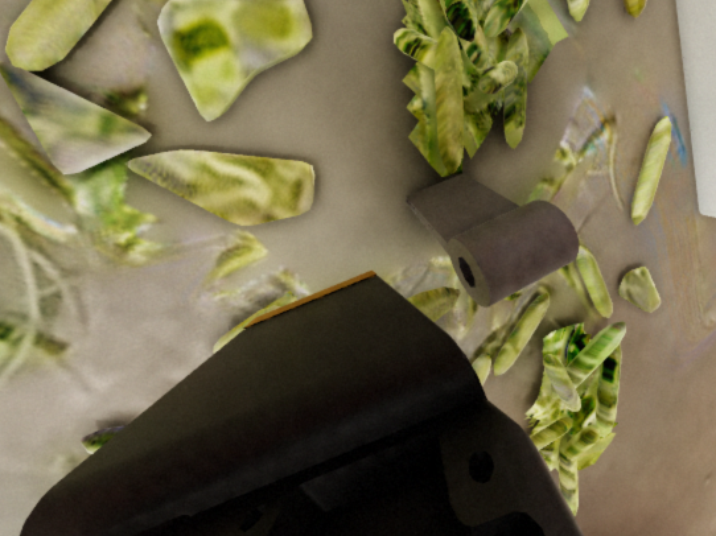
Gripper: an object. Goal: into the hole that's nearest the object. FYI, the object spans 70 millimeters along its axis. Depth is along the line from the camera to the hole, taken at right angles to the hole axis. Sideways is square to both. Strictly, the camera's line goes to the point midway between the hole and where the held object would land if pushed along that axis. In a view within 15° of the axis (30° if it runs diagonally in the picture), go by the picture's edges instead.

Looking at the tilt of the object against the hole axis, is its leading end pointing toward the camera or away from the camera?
Toward

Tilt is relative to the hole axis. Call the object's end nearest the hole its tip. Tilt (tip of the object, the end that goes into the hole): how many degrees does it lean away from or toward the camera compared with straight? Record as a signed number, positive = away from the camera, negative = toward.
-5°
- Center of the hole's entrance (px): [466, 272]
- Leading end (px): [459, 291]
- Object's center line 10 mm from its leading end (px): [437, 302]
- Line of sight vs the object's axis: 80°
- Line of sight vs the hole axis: 72°
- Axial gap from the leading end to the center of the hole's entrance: 6.2 mm
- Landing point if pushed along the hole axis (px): [472, 284]
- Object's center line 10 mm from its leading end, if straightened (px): [437, 302]
